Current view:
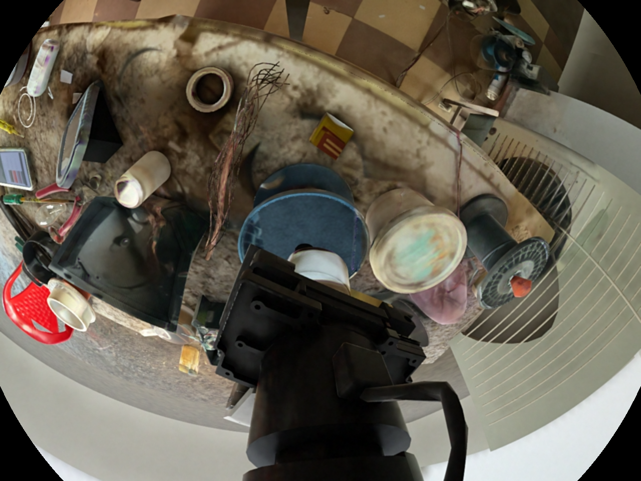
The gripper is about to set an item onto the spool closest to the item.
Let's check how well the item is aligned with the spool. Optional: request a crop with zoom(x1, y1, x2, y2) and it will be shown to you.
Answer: zoom(230, 80, 500, 350)
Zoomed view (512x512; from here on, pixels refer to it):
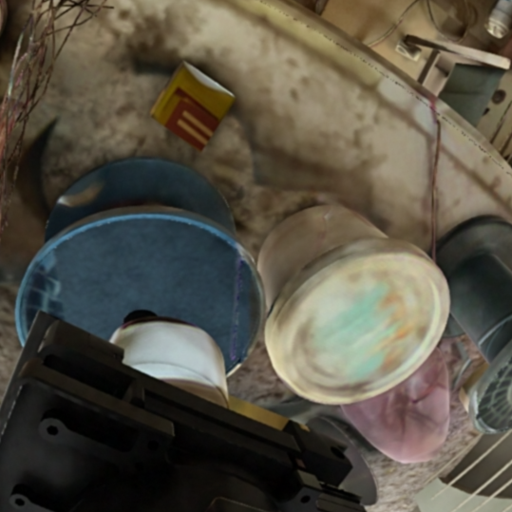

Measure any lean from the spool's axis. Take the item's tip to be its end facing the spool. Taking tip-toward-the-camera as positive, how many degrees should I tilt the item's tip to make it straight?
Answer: 3 degrees

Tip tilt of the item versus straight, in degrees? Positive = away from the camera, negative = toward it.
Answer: +3°

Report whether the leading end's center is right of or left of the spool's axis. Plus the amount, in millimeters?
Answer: 9 mm right

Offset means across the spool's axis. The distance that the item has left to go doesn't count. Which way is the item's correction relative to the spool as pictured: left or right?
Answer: Left

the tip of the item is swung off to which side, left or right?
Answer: right

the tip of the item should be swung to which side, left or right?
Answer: left

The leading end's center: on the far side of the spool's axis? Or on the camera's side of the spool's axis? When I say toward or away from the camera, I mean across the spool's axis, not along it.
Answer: camera's side
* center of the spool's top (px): x=142, y=324
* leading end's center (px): x=164, y=362
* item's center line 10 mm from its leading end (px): x=161, y=378
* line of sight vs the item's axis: 44°
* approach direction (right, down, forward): [-0.10, -0.62, 0.78]
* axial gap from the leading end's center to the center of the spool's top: 38 mm
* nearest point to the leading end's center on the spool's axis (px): x=146, y=378
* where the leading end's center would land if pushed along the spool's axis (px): x=158, y=308
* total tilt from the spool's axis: 13°
